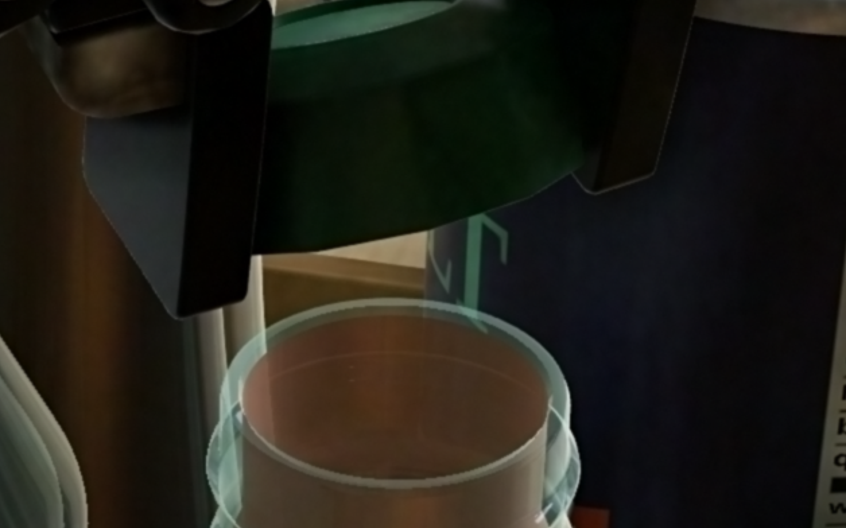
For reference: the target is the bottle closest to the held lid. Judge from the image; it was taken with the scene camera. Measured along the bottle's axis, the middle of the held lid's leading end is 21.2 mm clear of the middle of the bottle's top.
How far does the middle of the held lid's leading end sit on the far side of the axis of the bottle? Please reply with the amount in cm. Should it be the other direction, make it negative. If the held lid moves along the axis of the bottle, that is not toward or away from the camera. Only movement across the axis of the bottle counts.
0.21
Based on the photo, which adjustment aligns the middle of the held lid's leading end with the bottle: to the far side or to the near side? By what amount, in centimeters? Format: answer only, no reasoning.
0.21 cm to the near side
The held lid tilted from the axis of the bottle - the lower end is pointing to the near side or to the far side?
near side
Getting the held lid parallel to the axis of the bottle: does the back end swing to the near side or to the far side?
near side
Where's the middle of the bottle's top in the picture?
[396, 388]
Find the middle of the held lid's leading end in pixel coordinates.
[379, 192]
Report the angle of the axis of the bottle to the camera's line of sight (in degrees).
56.4
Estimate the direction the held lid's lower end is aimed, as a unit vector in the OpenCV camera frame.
[0.18, 0.96, 0.22]
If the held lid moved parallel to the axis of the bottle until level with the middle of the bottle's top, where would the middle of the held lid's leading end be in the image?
[374, 376]
